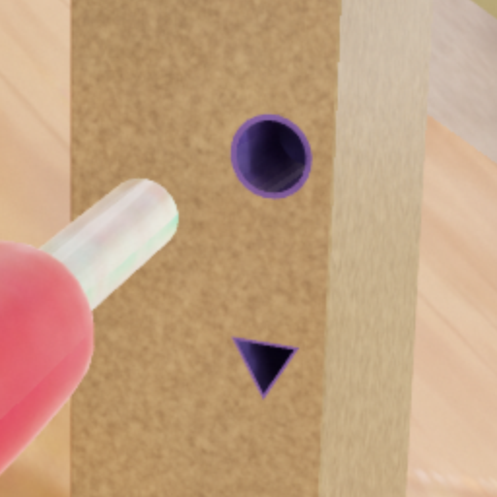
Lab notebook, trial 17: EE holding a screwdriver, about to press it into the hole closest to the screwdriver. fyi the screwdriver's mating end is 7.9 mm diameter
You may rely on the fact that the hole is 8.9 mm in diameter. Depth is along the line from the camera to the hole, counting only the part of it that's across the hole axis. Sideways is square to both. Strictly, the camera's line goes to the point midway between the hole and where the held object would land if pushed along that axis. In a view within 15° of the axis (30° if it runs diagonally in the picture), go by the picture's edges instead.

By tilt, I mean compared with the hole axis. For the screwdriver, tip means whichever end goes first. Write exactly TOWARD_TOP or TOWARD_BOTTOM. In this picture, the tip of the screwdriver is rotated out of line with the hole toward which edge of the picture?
TOWARD_TOP

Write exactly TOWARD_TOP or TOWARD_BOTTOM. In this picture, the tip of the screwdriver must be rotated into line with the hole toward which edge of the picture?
TOWARD_BOTTOM

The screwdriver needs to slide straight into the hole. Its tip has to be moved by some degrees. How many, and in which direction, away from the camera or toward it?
2 degrees, toward the camera.

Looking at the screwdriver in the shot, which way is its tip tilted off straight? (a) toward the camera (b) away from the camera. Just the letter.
b

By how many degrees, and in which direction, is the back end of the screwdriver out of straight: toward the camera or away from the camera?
2°, toward the camera

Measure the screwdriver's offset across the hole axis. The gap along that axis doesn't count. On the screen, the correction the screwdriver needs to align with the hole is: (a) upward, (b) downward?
(b) downward

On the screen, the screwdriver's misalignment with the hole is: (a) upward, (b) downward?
(a) upward

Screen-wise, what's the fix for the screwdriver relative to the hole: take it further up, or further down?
Take it further down on the screen.
